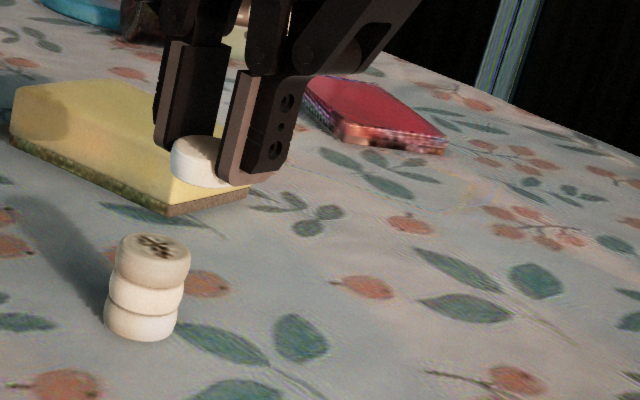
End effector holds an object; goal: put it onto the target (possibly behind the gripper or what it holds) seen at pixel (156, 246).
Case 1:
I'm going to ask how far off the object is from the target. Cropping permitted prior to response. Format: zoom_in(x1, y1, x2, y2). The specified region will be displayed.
zoom_in(70, 80, 280, 290)
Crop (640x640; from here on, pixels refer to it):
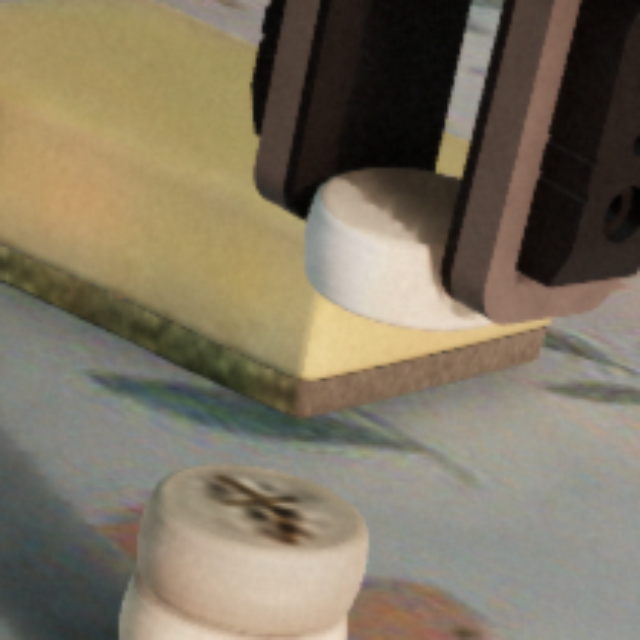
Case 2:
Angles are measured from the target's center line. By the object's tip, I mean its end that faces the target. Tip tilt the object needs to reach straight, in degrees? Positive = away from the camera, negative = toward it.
-4°
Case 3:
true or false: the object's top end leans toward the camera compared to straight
true
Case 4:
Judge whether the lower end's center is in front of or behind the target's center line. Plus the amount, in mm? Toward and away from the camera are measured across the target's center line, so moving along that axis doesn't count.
12 mm behind
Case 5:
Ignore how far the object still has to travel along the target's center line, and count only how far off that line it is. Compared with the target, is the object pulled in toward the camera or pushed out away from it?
Pushed out
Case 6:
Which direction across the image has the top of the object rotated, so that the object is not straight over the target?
Left
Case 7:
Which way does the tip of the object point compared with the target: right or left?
Right
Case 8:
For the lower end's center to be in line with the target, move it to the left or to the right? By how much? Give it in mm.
11 mm left
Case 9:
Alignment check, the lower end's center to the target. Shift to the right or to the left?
Left
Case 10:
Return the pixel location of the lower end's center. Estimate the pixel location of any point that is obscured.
[410, 289]
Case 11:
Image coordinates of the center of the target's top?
[262, 506]
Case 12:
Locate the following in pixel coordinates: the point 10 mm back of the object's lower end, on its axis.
[424, 206]
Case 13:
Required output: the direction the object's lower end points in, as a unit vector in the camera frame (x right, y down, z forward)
[-0.19, 0.90, 0.40]
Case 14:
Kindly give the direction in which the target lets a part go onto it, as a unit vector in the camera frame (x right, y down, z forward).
[-0.25, 0.91, 0.32]
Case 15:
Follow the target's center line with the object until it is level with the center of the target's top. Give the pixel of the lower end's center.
[365, 487]
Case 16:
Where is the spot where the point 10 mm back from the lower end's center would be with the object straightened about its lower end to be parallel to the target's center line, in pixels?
[430, 205]
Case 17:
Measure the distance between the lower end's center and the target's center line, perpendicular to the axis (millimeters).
16
